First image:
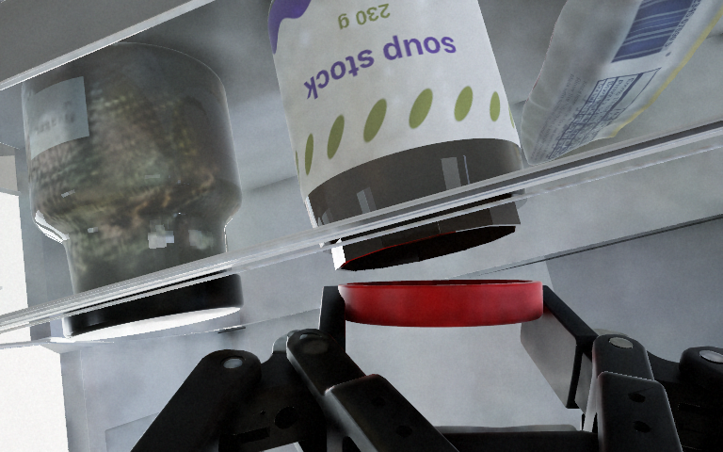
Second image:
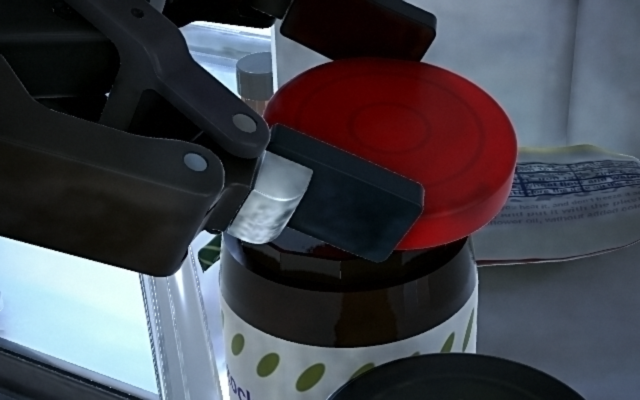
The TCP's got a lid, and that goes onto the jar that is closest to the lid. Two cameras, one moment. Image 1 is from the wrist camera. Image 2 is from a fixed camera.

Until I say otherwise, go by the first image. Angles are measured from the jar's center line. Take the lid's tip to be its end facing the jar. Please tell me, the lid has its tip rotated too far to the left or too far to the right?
Too far to the right.
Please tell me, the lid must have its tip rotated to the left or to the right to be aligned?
To the left.
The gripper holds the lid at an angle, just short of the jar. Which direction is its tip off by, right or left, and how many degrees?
Right, 11 degrees
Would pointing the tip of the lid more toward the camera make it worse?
Yes
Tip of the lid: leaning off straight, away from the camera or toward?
Toward
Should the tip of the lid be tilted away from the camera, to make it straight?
Yes
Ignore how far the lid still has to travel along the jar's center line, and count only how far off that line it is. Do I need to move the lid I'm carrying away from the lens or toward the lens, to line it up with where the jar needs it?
I need to move it toward the lens.
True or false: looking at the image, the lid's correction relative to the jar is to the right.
False
